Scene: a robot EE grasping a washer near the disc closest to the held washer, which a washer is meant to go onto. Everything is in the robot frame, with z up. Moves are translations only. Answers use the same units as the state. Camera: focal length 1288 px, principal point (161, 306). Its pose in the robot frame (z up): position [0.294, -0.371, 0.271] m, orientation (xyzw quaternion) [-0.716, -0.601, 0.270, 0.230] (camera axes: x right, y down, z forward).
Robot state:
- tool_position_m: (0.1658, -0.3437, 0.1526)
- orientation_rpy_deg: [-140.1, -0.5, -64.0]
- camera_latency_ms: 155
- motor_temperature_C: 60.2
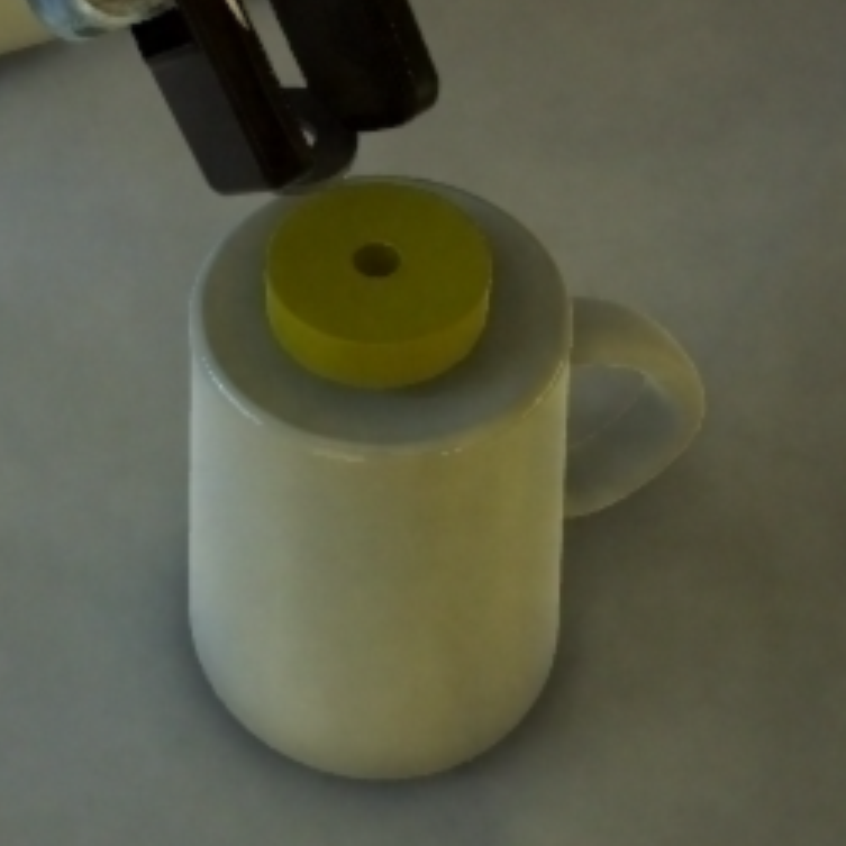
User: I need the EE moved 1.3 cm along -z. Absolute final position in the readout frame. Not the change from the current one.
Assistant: (0.1658, -0.3437, 0.1396)
